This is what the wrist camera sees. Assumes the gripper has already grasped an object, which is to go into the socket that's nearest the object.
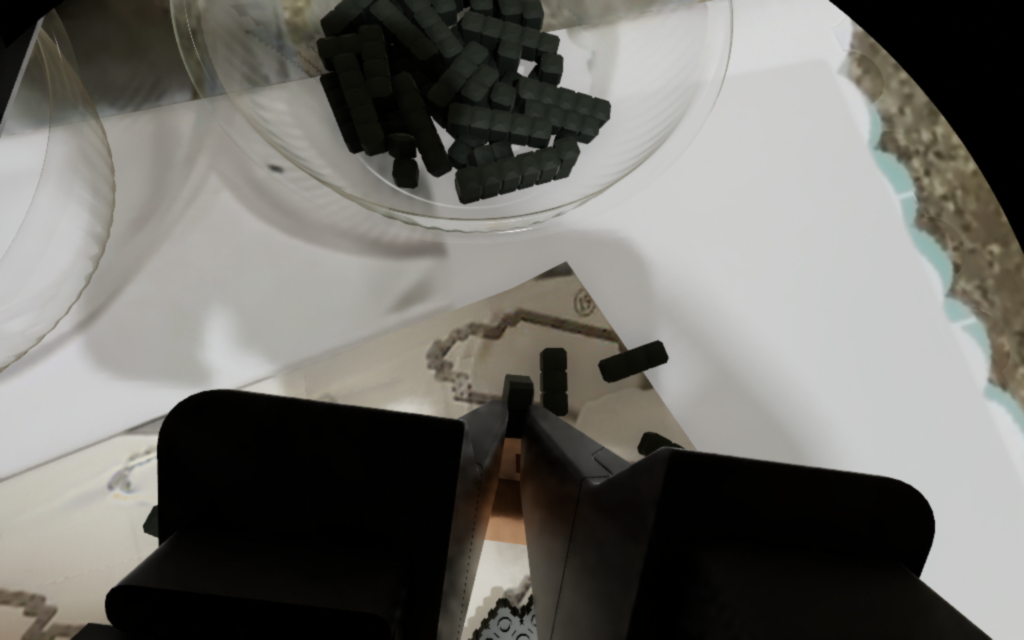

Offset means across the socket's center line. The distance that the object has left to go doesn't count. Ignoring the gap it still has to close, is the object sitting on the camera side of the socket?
No
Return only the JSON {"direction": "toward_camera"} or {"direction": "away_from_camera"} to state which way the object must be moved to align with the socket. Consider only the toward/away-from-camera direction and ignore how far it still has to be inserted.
{"direction": "toward_camera"}
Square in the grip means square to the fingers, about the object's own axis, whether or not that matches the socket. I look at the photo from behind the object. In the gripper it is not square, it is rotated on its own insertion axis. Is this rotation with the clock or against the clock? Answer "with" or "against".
against
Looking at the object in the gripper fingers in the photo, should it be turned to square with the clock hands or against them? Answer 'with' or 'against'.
with
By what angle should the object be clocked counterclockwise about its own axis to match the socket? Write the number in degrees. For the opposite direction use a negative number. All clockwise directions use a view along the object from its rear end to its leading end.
-9
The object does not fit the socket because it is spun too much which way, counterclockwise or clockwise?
counterclockwise
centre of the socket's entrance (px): [532, 465]
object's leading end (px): [512, 433]
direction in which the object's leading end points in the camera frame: [-0.15, 0.97, 0.18]
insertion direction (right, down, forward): [-0.15, 0.97, 0.17]
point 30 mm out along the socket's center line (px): [550, 359]
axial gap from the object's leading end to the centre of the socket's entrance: 7.2 mm
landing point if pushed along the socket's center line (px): [508, 457]
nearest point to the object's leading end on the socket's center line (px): [536, 440]
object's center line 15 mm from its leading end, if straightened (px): [520, 381]
